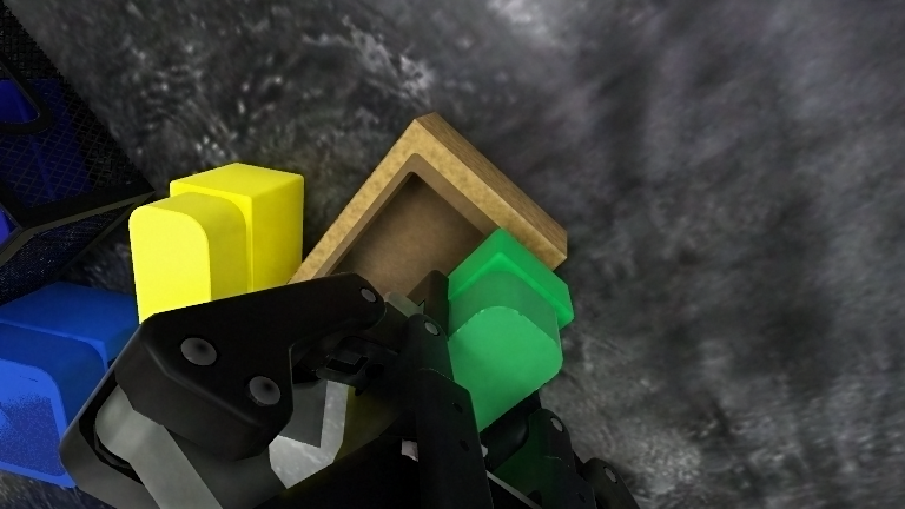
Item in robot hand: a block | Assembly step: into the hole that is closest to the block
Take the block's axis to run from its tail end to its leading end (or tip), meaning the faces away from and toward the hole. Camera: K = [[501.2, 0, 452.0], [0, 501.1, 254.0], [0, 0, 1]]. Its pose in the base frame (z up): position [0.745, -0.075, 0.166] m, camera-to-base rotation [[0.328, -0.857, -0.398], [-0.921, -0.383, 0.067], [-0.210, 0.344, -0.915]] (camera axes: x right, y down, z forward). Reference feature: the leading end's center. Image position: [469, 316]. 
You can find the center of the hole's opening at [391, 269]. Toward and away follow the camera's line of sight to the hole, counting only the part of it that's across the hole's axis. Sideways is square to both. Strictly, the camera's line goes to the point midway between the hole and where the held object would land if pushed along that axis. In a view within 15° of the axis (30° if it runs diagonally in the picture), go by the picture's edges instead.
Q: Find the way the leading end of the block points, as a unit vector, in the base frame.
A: [0.05, 0.14, -0.99]

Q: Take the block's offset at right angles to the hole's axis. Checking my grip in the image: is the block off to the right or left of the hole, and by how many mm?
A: Right, 31.9 mm

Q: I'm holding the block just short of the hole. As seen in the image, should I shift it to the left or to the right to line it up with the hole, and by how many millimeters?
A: To the left, 31.9 mm

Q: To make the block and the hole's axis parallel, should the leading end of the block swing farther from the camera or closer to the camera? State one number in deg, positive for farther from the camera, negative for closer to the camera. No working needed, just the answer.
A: 2

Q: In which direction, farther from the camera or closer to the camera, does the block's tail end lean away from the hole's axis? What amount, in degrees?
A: 2° farther

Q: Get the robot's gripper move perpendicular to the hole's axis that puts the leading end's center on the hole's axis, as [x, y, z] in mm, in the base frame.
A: [2.7, 31.9, 0.0]

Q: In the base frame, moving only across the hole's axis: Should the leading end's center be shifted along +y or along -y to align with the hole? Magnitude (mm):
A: 31.9 mm +y

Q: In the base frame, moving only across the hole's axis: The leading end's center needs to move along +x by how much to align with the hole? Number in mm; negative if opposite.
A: 2.7

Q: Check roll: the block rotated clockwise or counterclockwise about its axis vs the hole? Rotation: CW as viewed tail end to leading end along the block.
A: clockwise

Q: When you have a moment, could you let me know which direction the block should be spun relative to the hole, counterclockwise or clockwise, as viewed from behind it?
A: Counterclockwise

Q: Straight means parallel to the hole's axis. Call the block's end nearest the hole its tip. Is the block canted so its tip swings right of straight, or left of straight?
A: Left

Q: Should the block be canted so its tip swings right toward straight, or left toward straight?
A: Right

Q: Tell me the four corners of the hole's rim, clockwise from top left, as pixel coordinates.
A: [411, 169], [488, 238], [375, 355], [306, 297]

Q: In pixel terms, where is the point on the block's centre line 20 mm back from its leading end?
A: [465, 351]

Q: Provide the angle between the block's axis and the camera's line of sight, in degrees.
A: 33

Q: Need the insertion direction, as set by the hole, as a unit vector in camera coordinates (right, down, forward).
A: [0.21, -0.34, 0.92]

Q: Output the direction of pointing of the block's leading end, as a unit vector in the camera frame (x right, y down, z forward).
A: [0.10, -0.44, 0.89]

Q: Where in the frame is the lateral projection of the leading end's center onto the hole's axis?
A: [388, 273]

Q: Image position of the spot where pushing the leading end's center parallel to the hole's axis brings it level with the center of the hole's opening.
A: [471, 311]

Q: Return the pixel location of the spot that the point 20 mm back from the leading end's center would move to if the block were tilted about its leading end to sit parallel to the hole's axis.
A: [458, 345]
